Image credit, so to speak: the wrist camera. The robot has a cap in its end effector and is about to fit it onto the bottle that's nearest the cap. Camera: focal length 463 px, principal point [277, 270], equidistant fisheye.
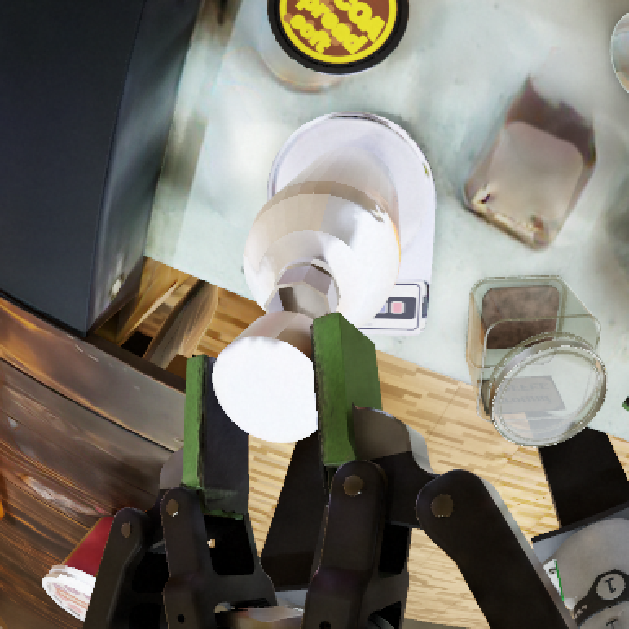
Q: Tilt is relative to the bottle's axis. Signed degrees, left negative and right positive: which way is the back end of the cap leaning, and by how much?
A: -9°

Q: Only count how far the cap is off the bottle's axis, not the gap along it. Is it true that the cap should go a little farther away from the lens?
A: Yes

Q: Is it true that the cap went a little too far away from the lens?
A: No

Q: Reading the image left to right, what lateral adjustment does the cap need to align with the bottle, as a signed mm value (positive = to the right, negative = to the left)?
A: -3.8 mm

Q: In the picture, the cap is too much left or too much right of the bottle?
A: Too much right
